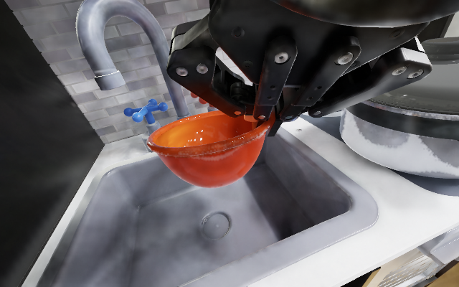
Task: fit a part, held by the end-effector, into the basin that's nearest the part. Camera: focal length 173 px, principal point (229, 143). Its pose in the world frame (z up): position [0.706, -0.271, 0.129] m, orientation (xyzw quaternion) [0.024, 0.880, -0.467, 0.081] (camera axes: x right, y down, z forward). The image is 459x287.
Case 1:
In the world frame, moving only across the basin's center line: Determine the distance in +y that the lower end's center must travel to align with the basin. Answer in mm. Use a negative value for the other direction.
8.4
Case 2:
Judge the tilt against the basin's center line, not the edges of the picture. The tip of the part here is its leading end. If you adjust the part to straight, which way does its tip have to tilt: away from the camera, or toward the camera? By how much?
Away from the camera, 10 degrees
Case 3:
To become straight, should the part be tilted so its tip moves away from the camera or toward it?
It should be tilted so its tip moves away from the camera.
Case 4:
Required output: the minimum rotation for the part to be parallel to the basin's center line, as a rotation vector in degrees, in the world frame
[-11, 0, 0]
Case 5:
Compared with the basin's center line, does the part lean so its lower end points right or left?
left
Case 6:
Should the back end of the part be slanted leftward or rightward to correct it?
It should be slanted leftward.
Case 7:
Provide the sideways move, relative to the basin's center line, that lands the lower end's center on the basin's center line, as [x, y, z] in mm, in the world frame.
[20.9, 8.4, 0.0]
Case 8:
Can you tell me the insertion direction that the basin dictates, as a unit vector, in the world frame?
[0.00, 0.00, -1.00]
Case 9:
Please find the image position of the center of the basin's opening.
(199, 183)
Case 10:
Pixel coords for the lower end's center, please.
(219, 171)
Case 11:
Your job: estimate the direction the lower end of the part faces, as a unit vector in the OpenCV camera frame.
[0.15, 0.91, 0.38]
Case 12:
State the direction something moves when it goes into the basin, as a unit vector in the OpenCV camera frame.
[0.17, 0.82, 0.55]
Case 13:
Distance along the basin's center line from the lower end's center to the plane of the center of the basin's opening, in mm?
6.4 mm
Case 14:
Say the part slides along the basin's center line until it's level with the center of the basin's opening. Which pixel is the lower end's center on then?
(220, 176)
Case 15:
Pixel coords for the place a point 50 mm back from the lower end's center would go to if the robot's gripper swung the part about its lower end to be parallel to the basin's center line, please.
(207, 129)
